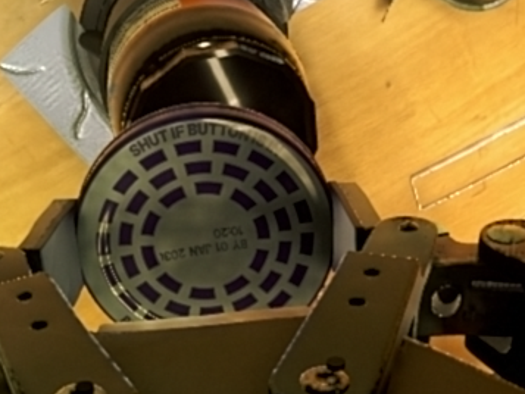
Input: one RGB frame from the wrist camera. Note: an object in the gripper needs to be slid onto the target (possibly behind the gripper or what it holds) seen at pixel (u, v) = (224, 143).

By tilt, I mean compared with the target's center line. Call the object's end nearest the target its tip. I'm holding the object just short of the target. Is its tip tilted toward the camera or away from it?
Away from the camera.
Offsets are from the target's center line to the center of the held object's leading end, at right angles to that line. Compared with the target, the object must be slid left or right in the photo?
Right
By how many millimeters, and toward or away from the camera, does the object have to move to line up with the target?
4.9 mm toward the camera.
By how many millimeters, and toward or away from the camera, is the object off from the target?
4.9 mm away from the camera.
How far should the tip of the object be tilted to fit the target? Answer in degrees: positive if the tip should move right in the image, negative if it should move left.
-3°
